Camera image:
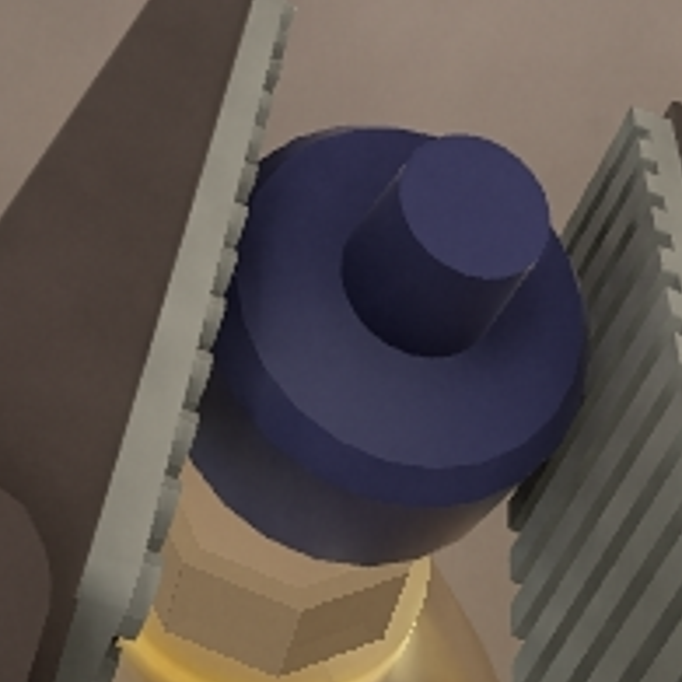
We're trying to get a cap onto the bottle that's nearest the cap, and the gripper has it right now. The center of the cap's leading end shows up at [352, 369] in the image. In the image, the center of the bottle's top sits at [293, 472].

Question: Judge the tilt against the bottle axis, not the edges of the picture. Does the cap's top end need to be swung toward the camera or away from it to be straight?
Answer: The top end needs to be swung away from the camera.
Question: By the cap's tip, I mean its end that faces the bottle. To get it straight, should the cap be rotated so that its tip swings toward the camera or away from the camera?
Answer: Toward the camera
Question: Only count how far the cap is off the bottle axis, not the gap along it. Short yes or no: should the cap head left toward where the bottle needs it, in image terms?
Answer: Yes
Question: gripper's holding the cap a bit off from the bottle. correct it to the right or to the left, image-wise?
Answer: to the left
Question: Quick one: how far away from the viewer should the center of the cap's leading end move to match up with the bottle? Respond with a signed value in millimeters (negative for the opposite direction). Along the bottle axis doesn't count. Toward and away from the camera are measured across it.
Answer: -3.9
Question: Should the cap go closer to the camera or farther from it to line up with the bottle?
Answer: Closer
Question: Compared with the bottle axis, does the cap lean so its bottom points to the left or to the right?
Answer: left
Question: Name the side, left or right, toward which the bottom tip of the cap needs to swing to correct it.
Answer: right
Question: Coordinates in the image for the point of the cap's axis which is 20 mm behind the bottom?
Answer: [463, 221]
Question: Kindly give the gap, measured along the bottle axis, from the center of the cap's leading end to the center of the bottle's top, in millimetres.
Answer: 6.4 mm
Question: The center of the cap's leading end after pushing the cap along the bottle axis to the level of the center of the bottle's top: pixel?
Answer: [331, 434]
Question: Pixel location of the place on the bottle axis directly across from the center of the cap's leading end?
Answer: [314, 405]
